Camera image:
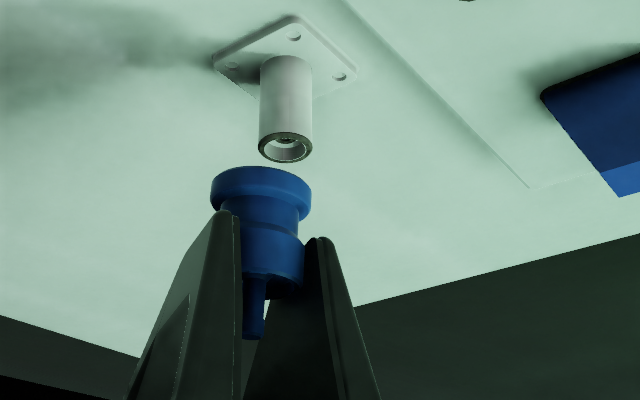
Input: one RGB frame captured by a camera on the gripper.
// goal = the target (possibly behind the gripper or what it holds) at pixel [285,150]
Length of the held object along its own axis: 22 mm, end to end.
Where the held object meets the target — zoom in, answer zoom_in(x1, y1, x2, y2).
zoom_in(110, 50, 430, 370)
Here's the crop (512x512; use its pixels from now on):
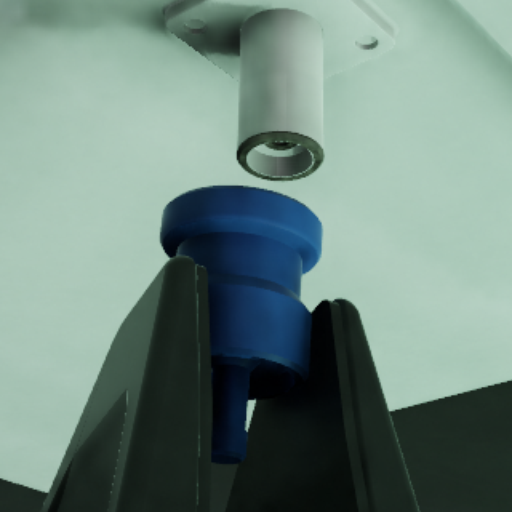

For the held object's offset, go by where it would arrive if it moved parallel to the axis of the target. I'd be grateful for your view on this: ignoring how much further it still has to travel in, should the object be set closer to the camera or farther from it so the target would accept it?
farther

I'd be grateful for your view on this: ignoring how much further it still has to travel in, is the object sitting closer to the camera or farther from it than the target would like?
closer

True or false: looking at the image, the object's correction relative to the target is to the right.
True

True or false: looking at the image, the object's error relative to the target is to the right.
False

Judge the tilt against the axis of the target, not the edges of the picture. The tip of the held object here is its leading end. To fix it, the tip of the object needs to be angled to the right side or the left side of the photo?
It needs to be angled to the left side.

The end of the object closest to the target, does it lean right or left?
It leans right.

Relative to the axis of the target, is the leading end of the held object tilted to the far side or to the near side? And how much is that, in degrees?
Near side, 4 deg

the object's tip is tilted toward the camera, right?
yes
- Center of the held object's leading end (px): [243, 218]
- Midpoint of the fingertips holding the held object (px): [242, 317]
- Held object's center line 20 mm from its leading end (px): [225, 434]
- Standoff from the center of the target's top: 8.1 mm
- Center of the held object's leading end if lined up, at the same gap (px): [279, 234]
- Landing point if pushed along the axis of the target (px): [245, 143]
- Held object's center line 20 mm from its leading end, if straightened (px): [237, 429]
